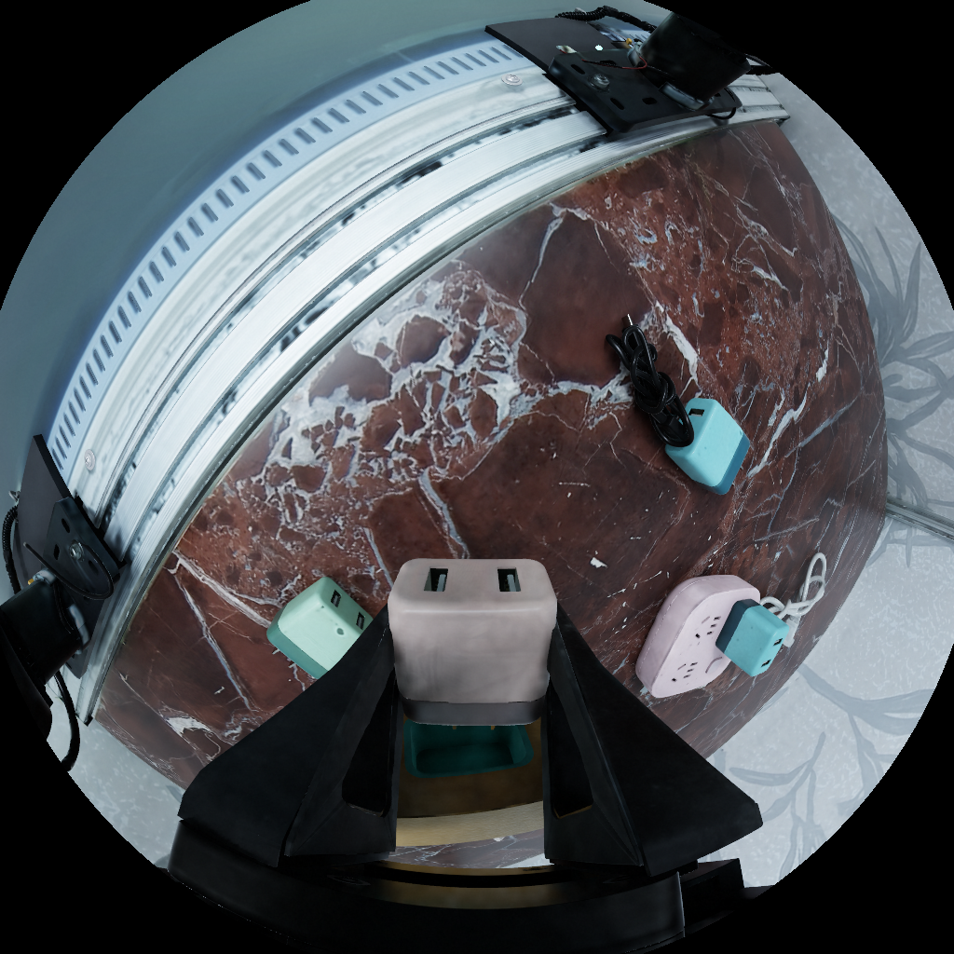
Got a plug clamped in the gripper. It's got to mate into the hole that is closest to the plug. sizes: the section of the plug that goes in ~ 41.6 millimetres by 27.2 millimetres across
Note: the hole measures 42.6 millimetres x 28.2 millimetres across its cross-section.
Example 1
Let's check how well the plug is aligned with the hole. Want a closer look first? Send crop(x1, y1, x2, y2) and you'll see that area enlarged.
crop(340, 520, 640, 820)
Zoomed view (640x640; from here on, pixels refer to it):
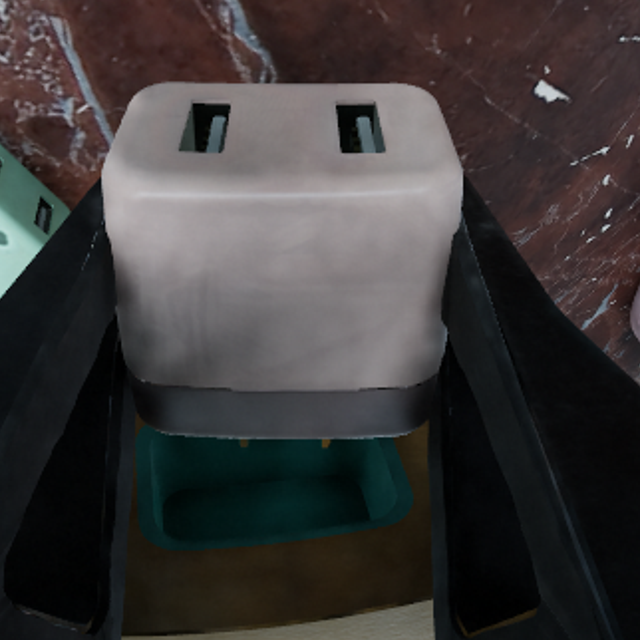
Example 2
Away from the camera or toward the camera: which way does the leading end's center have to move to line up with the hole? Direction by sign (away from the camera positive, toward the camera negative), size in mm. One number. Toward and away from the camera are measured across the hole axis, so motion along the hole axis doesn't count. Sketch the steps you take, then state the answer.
Leading end at (284, 436), hole at (269, 472)
Gap along the axis ≈ 18.5 mm
Pushed straight in, it lands at (282, 492)
Its miss has a component of 20.3 px toward the camera
Scale that way ≈ 4.28 px/mm
Offset = 20.3 / 4.28 = 4.7 mm
=> +4.7
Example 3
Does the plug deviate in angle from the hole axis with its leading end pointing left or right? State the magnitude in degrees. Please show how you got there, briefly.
Leading end at (284, 436)
50 mm back along its center line: (283, 200)
If it were straight, that would be at (292, 199)
The difference has a component of 9.8 px left
At about 8.13 px/mm, that's 9.8 / 8.13 = 1.2 mm
Its tail end leans asin(1.2 / 50) = 1° that way, so its leading end points right
=> Right, 1 degree
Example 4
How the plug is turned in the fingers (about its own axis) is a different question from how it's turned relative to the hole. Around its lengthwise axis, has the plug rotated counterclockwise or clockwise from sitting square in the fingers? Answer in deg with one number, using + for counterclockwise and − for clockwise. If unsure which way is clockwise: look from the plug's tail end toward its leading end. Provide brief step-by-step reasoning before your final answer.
Across its leading end, its midline runs from (240, 436) to (328, 436)
Square in the fingers, that would run from (240, 435) to (328, 436)
So it's rolled about 1° counterclockwise
=> +1
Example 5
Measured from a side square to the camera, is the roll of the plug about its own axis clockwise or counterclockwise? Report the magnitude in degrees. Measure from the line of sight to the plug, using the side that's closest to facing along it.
Clockwise, 1 degree
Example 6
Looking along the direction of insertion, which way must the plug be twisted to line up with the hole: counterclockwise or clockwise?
counterclockwise
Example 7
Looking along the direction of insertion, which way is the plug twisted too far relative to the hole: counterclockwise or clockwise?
clockwise
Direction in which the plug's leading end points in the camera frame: [0.00, 0.97, 0.23]
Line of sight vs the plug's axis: 36 degrees
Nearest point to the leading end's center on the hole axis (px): (270, 415)
